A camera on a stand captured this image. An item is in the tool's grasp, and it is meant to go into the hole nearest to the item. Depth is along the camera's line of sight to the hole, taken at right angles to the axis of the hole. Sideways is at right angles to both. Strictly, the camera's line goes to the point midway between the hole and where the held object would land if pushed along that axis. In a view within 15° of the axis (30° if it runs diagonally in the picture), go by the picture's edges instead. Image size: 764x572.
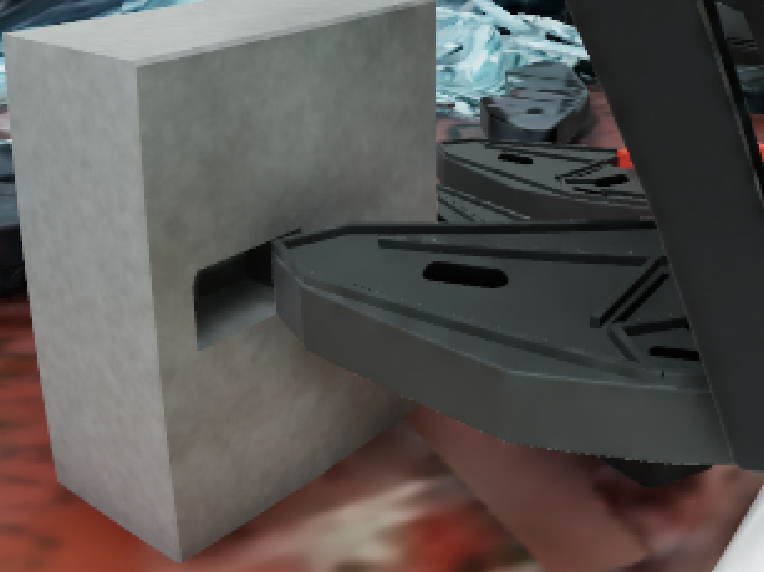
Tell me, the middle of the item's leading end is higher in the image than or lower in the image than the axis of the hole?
Higher
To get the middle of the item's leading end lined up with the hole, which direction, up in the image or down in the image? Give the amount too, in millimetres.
Down, 2.8 mm
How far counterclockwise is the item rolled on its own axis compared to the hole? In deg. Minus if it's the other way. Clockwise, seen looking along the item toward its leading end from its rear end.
2
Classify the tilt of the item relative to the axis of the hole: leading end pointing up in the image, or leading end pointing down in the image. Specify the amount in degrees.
Down, 9 deg
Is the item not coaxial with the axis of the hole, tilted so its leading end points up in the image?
No
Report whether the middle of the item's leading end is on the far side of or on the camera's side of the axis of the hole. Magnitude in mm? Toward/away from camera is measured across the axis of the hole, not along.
Far side, 0.4 mm
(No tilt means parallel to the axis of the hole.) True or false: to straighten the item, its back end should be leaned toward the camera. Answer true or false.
true
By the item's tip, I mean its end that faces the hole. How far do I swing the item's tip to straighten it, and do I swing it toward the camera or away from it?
12°, away from the camera
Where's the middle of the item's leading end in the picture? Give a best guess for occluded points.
(275, 275)
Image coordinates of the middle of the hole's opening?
(252, 287)
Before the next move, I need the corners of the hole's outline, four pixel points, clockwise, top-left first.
(191, 273), (303, 226), (306, 299), (197, 352)
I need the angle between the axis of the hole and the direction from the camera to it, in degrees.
50 deg
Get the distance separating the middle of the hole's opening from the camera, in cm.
14.7 cm
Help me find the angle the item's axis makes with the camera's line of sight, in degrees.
63 deg
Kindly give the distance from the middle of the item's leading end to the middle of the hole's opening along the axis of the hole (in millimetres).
2.9 mm
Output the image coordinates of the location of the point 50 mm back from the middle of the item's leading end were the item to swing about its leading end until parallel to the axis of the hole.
(588, 372)
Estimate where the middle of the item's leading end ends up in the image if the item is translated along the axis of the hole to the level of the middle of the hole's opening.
(260, 270)
